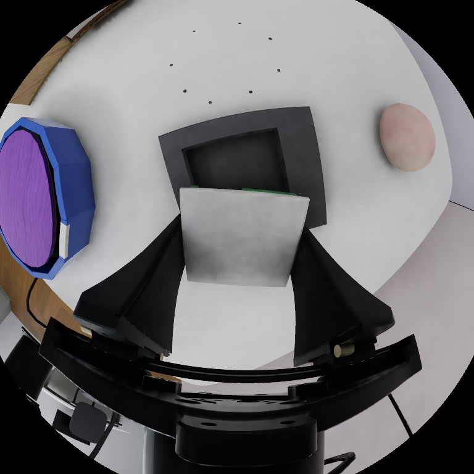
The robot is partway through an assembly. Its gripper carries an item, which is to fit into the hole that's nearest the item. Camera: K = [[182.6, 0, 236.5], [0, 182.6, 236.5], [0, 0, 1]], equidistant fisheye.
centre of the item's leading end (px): (240, 226)
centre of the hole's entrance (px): (239, 173)
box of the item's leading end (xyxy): [191, 185, 295, 260]
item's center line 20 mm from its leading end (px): (240, 243)
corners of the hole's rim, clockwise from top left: (181, 149), (277, 127), (291, 199), (202, 221)
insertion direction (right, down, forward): [-0.09, -0.38, 0.92]
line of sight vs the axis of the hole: 6°
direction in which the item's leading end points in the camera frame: [0.02, -0.49, 0.87]
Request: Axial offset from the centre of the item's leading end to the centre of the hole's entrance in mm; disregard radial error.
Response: Hard to tell when looking along the axis: roughly 4 to 17 mm. A look from the side would help.
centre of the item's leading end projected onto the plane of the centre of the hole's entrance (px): (239, 221)
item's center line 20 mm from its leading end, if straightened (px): (245, 239)
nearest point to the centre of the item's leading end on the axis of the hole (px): (240, 174)
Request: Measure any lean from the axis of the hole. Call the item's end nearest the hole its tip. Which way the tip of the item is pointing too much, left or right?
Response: It points too much to the right.
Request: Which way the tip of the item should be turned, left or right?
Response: It should be turned to the left.
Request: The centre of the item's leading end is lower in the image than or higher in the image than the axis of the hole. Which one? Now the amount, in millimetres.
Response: lower, 30.5 mm
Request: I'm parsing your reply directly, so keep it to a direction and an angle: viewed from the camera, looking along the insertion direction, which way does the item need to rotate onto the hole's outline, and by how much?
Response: counterclockwise 17°
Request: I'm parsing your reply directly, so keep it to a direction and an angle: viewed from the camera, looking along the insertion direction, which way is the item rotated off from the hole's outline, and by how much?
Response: clockwise 17°
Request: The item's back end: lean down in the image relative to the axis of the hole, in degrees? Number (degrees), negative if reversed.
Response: +7
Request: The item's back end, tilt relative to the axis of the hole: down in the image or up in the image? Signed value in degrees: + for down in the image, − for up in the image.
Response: +7
